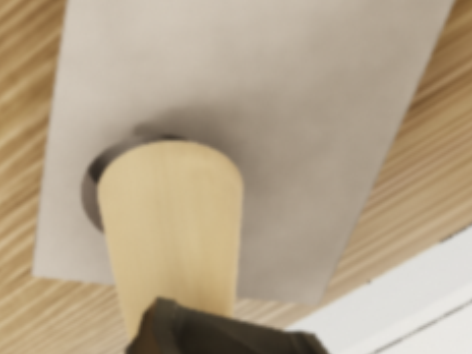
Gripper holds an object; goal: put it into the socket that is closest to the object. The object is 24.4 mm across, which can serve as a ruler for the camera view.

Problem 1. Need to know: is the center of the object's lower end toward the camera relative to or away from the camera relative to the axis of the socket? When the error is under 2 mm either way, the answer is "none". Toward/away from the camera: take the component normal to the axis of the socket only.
toward

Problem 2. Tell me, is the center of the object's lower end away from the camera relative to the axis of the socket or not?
no
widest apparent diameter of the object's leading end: 145 px
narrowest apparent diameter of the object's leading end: 96 px
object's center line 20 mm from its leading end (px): (176, 290)
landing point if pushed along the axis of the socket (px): (169, 173)
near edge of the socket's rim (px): (152, 134)

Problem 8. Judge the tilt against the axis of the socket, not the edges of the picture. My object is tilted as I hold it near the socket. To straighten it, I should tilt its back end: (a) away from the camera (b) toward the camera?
b

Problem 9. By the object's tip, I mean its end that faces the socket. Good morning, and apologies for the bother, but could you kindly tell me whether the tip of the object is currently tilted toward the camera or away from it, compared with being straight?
Toward
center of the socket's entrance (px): (155, 195)
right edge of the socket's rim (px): (230, 191)
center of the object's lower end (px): (170, 191)
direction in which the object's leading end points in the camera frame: [-0.12, -0.76, 0.64]
